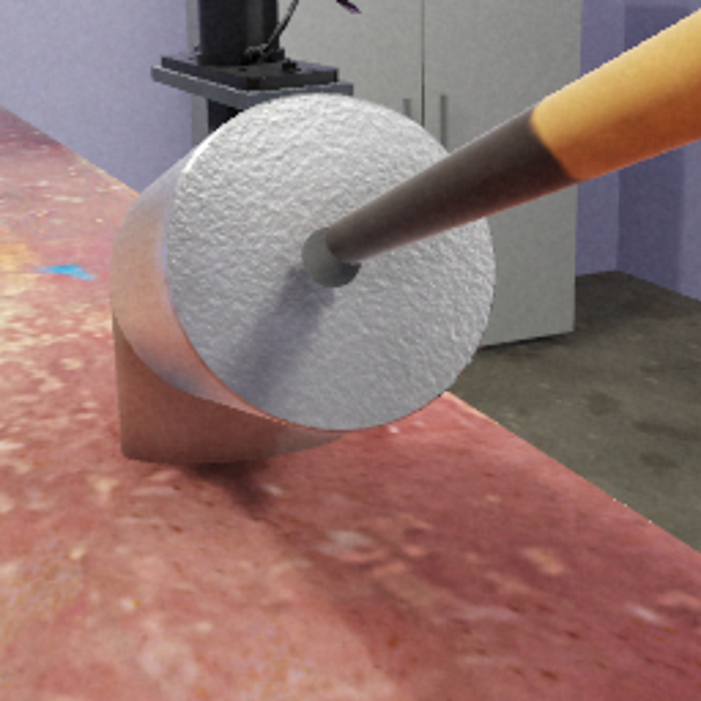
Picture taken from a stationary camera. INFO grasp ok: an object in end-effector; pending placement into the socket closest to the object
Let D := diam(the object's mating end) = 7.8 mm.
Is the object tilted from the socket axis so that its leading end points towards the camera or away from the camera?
towards

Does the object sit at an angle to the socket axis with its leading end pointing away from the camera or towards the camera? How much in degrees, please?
4° towards

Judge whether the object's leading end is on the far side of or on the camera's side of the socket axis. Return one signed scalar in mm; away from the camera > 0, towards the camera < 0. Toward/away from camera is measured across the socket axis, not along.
1

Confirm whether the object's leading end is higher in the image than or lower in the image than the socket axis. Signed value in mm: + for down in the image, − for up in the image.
-2

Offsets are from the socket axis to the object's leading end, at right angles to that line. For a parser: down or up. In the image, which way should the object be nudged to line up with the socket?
down

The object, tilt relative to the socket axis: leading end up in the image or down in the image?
down

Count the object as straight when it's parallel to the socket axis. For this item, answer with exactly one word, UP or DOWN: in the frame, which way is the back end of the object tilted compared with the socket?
UP
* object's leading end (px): (343, 243)
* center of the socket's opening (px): (331, 257)
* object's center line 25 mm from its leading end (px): (430, 202)
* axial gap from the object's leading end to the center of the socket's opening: 4 mm
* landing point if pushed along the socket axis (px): (333, 245)
